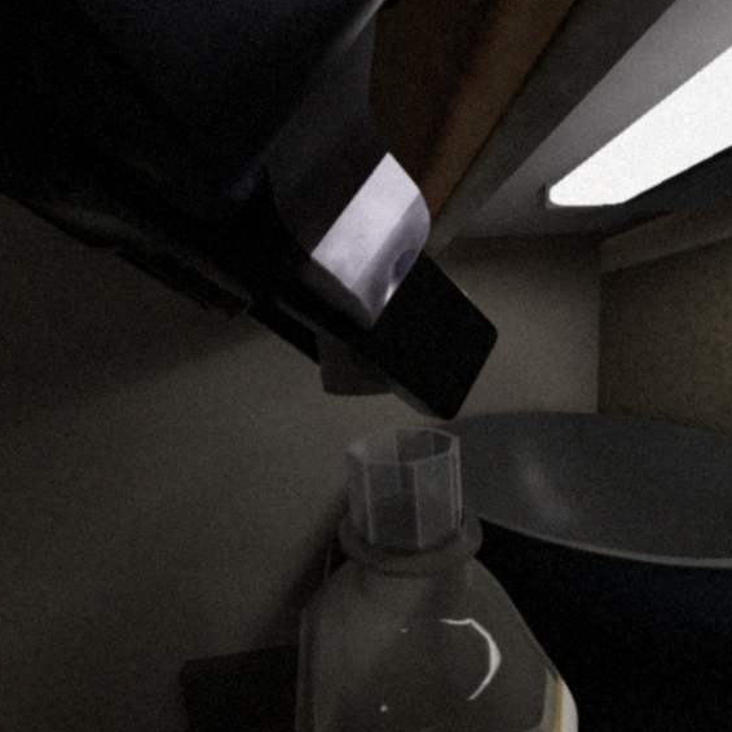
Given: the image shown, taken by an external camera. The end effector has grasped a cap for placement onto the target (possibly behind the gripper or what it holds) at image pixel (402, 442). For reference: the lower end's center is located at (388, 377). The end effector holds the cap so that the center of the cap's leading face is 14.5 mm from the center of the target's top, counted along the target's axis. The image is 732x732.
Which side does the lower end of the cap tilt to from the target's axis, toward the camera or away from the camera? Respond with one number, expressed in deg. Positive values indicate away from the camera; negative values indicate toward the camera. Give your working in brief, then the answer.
If it were straight, the cap would be seen about 83° from end-on
It's seen about 78° from end-on
Its tail end leans 83 - 78 = 5° toward the camera, so its lower end points away from the camera
Answer: 5
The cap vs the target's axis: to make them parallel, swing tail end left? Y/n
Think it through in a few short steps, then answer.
Lower end at (388, 377)
10 mm back along its center line: (382, 336)
If it were straight, that would be at (385, 336)
The difference has a component of 3.3 px left
At about 4.22 px/mm, that's 3.3 / 4.22 = 0.8 mm
Its tail end leans asin(0.8 / 10) = 5° that way, so its lower end points right
Answer: no
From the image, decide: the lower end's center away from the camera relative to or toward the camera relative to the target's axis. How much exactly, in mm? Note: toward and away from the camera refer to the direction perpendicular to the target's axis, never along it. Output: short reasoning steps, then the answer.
Lower end at (388, 377), target at (402, 442)
Gap along the axis ≈ 14.5 mm
Pushed straight on, it lands at (392, 435)
Its miss has a component of 7.6 px away from the camera
Scale that way ≈ 1.3 px/mm
Offset = 7.6 / 1.3 = 5.8 mm
Answer: away, 5.8 mm
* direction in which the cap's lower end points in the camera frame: [0.15, 0.96, 0.22]
